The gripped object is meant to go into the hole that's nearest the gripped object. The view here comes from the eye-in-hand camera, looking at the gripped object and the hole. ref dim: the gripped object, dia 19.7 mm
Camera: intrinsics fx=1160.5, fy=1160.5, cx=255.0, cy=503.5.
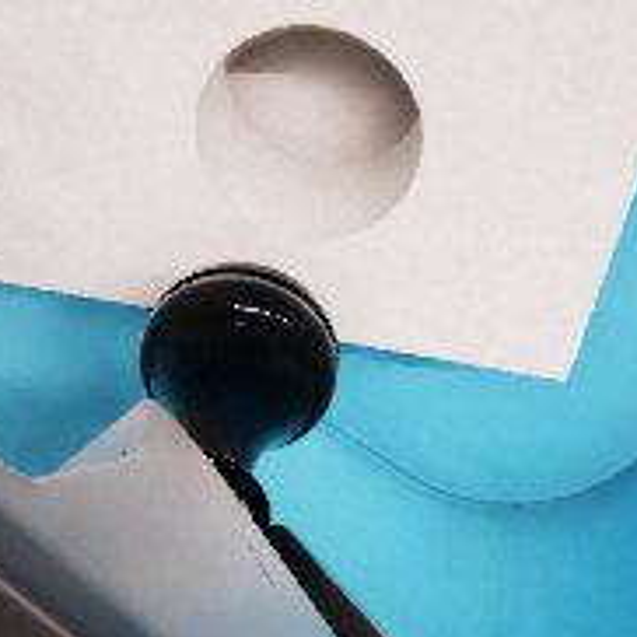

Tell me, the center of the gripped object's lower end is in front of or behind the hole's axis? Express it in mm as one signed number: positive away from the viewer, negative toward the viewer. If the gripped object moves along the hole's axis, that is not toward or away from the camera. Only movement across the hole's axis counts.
13.8
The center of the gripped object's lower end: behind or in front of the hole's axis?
behind
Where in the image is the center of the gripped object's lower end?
(245, 341)
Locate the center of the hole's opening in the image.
(307, 139)
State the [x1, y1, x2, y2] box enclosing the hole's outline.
[194, 24, 422, 239]
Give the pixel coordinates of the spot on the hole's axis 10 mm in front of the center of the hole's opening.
(293, 188)
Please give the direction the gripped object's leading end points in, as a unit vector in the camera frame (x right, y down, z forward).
[0.16, -0.67, 0.72]
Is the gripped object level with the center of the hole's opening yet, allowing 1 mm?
no
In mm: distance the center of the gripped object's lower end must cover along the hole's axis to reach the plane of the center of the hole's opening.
17.2 mm
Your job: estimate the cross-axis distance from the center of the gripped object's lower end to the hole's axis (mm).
13.8 mm
